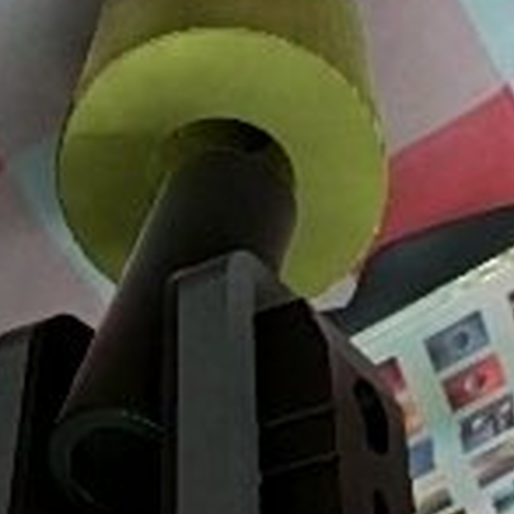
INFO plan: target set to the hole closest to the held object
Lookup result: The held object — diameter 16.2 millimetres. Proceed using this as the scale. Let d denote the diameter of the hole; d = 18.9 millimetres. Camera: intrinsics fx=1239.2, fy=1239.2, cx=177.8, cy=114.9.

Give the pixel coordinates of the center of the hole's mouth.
[220, 185]
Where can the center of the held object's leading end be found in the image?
[229, 208]
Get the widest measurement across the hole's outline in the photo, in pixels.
150 px
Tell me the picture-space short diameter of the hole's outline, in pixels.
131 px
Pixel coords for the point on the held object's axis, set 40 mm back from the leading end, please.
[133, 444]
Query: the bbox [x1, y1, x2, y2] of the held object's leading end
[161, 146, 298, 267]
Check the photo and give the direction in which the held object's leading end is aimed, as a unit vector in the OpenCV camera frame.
[0.25, -0.45, 0.86]
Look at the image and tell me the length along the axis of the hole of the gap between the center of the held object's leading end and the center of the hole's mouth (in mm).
12.8 mm
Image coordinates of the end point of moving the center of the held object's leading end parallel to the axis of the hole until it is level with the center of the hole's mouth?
[232, 157]
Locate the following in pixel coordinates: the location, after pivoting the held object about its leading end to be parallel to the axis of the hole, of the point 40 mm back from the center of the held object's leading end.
[215, 437]
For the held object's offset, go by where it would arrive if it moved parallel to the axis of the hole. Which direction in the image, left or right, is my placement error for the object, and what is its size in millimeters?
Right, 1.3 mm
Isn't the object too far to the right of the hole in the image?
Yes
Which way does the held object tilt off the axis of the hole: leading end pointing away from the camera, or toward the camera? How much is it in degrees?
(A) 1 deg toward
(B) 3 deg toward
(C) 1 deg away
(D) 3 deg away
B
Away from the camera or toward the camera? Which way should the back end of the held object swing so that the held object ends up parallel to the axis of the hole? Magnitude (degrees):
toward, 3 deg
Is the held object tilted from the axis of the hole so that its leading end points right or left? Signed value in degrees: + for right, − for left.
10
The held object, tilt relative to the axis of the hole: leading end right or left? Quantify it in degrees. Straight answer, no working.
right, 10 deg
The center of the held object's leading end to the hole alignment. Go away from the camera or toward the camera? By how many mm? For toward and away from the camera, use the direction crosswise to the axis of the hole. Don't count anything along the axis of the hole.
away, 4.0 mm
